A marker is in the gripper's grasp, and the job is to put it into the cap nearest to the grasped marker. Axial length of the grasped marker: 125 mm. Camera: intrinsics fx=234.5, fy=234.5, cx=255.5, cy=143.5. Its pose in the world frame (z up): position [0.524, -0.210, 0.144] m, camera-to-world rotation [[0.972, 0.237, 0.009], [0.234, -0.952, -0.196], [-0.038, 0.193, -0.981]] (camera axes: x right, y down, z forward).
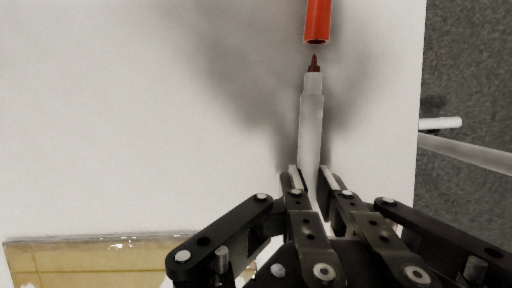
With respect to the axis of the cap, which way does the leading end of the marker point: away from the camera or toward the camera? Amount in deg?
Away, 1 degree
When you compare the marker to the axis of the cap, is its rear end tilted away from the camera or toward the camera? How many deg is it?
Toward, 1 degree
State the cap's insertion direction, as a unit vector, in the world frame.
[-0.20, 0.98, 0.00]
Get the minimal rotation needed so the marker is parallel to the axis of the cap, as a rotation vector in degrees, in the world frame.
[2, 0, -1]
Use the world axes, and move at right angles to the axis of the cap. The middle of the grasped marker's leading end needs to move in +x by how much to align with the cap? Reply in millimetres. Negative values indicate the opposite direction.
0.3
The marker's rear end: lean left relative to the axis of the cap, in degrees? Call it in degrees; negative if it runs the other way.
-1
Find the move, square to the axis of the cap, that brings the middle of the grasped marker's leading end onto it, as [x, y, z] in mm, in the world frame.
[0.3, 0.1, 0.0]
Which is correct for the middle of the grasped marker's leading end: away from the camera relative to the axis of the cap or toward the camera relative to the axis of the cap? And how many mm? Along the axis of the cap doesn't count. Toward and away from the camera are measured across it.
Hard to tell from this view: somewhere between 3.0 mm toward and 9.0 mm away. I'd look again from closer, or from another side.
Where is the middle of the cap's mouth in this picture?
(316, 41)
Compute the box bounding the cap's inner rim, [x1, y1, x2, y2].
[306, 39, 325, 44]
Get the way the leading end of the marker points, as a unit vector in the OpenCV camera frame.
[0.02, -0.99, -0.17]
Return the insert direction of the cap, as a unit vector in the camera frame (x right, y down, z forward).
[0.04, -0.98, -0.20]
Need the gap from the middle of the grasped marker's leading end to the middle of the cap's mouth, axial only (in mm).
7.0 mm
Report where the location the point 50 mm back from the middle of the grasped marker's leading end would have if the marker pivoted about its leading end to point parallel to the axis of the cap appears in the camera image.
(308, 130)
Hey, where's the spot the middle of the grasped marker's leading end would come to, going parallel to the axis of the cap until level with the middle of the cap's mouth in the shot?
(315, 41)
